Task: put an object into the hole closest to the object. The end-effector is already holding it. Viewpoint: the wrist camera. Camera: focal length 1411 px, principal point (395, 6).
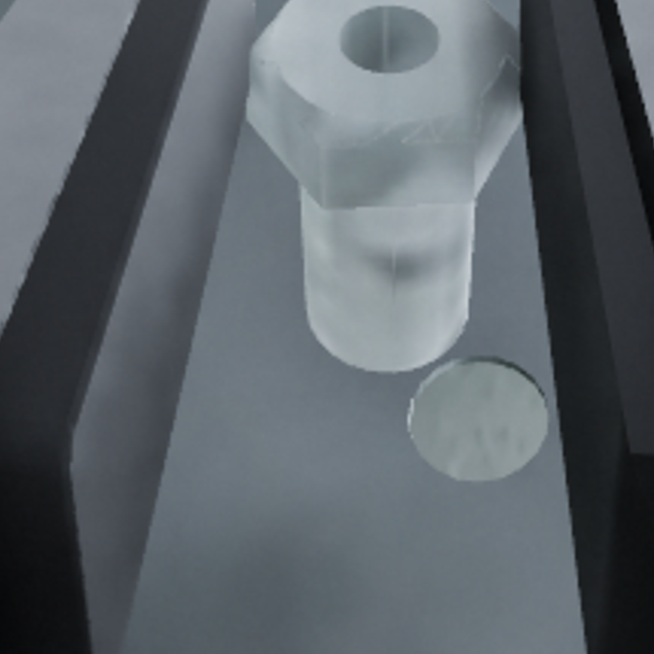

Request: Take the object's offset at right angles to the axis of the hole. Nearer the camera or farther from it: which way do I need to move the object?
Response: Farther from it.

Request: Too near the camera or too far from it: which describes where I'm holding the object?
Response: Too near the camera.

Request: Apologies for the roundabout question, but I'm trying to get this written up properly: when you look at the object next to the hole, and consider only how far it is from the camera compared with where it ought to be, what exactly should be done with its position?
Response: Move it farther from the camera

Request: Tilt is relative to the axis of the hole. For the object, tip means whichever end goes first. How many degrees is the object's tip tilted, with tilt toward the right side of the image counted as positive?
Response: -7.1°

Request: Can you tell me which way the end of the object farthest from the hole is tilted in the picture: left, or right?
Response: Right

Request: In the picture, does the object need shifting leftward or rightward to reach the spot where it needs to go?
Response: It needs shifting rightward.
